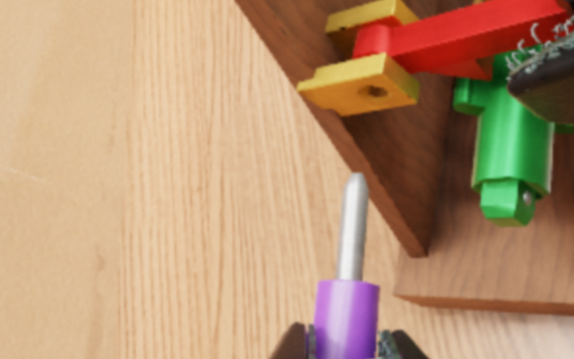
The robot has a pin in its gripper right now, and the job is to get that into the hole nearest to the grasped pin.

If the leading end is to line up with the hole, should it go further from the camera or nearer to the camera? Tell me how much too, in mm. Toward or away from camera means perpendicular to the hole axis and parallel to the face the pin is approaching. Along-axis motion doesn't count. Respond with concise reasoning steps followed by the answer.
Leading end at x=357, y=174, hole at x=374, y=94
Gap along the axis ≈ 23.7 mm
Pushed straight in, it lands at x=374, y=83
Its miss has a component of 10.6 px nearer to the camera
Scale that way ≈ 1.87 px/mm
Offset = 10.6 / 1.87 = 5.7 mm
So: 5.7 mm further
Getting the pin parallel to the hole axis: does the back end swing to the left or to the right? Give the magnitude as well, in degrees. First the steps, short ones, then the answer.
Leading end at x=357, y=174
30 mm back along its center line: x=346, y=308
If it were straight, that would be at x=332, y=306
The difference has a component of 14.0 px to the right
At about 4.76 px/mm, that's 14.0 / 4.76 = 2.9 mm
Its back end leans asin(2.9 / 30) = 6° that way, so its leading end points to the left
So: 6 degrees left
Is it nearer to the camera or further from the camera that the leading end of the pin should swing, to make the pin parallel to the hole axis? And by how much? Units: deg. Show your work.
If it were straight, the pin would be seen about 71° from end-on
It's seen about 71° from end-on
Its back end leans 71 - 71 = 0°
So: 0 degrees
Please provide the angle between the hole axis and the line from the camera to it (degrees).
63
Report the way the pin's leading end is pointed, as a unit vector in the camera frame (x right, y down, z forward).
[0.05, -0.93, 0.36]
